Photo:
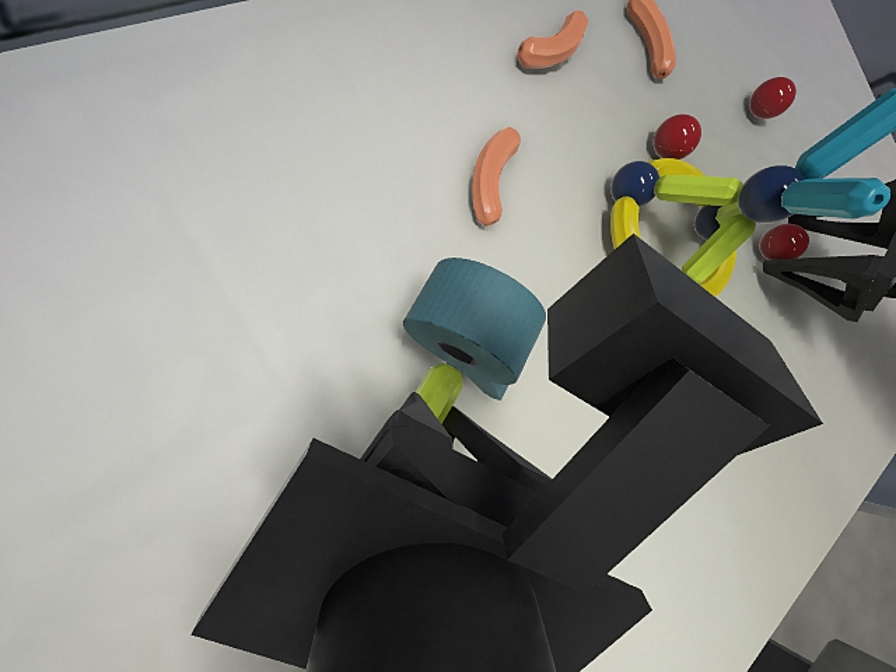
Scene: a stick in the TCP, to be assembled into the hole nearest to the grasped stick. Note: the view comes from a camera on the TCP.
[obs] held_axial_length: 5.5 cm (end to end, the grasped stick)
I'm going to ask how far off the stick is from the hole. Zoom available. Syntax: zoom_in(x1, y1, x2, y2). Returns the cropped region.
zoom_in(370, 280, 510, 420)
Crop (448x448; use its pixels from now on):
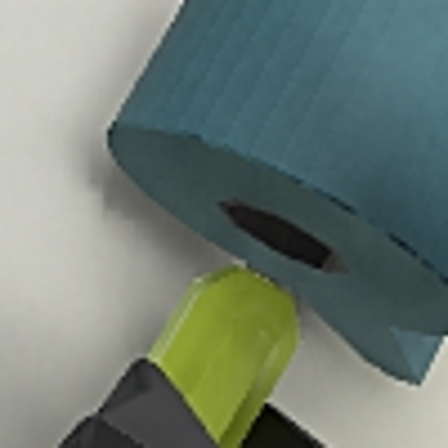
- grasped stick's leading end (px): (264, 280)
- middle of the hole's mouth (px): (282, 237)
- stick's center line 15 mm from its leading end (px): (216, 362)
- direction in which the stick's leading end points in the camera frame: [0.51, -0.86, 0.01]
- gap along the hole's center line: 8.3 mm
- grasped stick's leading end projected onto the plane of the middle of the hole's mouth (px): (288, 234)
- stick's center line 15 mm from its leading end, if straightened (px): (219, 364)
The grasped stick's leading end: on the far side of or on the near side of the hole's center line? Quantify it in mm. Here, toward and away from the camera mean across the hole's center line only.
Unclear from this view: probably between 7.0 mm to the near side and 6.0 mm to the far side. I'd look again from closer, or from another side.
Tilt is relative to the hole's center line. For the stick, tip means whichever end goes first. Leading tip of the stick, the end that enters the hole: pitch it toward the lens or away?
Away
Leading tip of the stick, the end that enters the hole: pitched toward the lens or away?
Toward the lens
